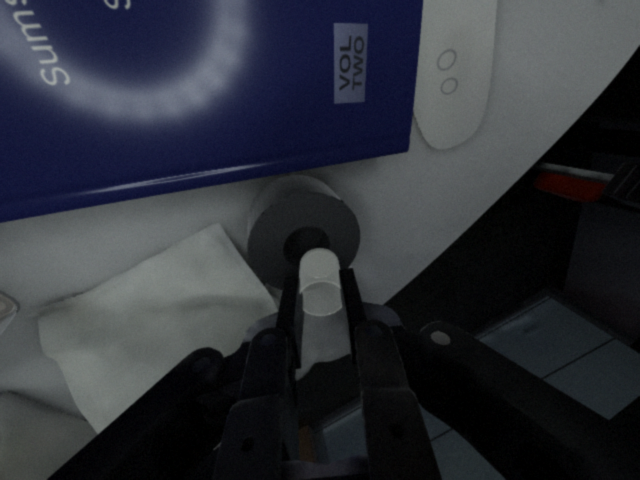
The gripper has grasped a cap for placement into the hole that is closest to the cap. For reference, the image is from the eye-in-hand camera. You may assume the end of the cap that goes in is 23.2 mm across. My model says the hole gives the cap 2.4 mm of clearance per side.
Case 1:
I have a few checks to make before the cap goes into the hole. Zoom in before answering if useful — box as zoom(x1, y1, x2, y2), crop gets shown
zoom(260, 180, 400, 320)
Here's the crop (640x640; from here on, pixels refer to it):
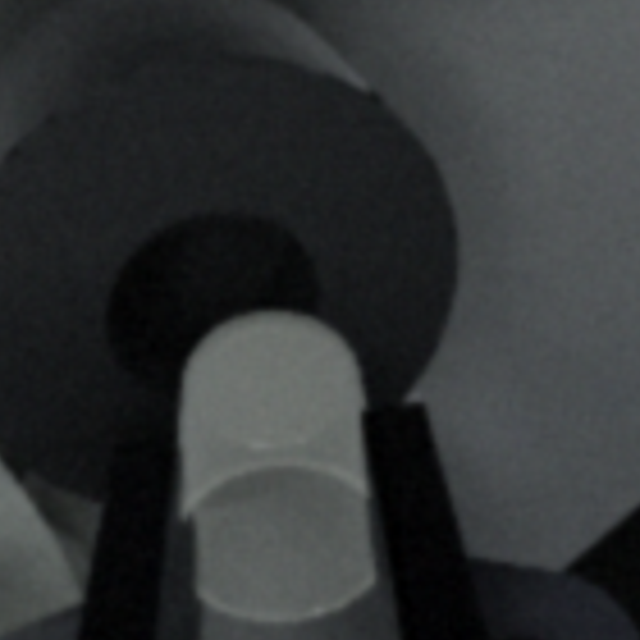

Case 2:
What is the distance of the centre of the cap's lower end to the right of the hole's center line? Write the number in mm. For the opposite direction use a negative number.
3

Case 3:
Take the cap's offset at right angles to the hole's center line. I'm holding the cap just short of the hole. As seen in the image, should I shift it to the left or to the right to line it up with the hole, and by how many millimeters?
To the left, 3 mm

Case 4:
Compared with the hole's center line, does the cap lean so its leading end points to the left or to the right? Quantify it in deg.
right, 12°

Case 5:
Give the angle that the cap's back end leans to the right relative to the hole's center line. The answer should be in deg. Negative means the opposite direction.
-12

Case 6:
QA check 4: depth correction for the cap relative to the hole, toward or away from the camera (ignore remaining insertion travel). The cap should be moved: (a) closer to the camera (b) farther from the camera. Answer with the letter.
a

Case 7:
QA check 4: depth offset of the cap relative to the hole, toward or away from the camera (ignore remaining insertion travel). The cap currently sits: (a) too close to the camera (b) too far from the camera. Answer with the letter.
b

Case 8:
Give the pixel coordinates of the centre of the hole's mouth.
(216, 311)

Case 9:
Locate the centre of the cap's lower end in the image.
(271, 381)

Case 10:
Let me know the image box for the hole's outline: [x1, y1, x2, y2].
[106, 212, 320, 400]

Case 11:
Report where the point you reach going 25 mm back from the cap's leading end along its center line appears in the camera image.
(279, 518)

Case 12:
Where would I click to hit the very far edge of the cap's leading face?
(297, 446)

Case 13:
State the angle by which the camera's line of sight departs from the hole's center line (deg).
33°

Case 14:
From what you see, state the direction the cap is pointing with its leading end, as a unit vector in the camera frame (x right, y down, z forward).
[-0.04, -0.51, 0.86]

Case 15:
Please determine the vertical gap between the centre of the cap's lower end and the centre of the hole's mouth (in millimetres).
5 mm

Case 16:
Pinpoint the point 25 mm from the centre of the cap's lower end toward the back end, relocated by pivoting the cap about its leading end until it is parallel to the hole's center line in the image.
(329, 510)

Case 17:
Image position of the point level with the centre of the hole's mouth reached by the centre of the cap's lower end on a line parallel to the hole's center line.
(261, 359)
